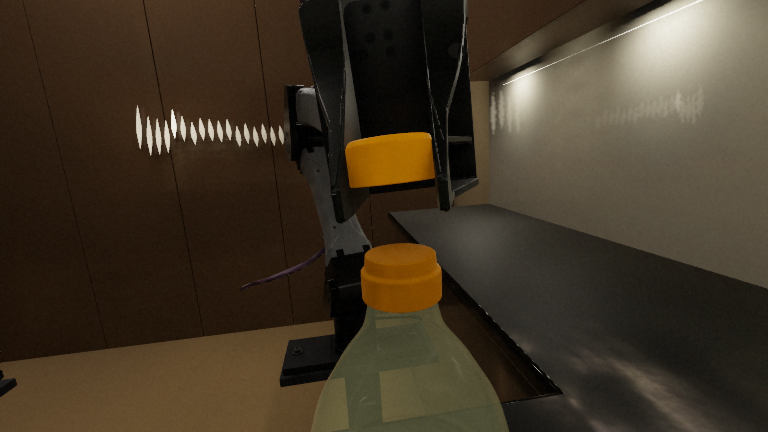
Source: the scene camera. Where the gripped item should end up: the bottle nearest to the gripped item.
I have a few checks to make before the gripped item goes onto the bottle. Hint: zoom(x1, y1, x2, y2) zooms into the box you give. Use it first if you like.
zoom(290, 100, 500, 310)
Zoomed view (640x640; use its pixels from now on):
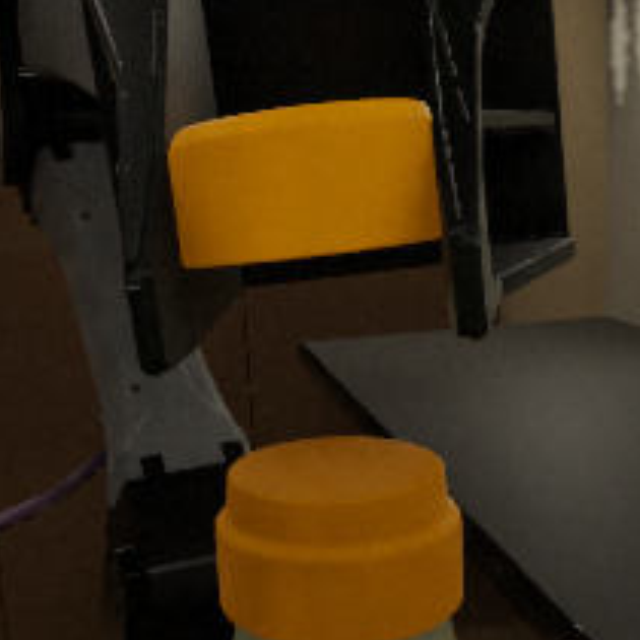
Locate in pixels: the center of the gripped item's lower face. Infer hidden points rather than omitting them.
[315, 251]
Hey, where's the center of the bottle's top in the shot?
[334, 464]
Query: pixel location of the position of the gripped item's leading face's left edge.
[183, 266]
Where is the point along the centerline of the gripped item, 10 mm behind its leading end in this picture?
[305, 169]
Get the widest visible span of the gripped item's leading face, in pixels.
266
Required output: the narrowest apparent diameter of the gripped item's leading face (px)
10
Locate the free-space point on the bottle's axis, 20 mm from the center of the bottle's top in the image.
[325, 305]
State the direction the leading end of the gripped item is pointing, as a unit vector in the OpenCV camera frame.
[0.12, 0.98, 0.13]
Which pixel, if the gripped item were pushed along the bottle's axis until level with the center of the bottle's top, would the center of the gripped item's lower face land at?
[326, 456]
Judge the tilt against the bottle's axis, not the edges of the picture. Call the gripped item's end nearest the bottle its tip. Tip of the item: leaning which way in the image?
Right
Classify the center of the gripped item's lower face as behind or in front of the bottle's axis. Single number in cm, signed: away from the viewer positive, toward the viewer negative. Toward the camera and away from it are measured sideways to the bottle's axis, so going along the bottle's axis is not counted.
+0.33
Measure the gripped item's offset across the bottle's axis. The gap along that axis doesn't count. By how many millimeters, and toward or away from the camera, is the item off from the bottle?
3.3 mm away from the camera.
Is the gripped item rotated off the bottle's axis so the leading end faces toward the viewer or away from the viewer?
Toward
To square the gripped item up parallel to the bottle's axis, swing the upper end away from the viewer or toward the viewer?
Toward
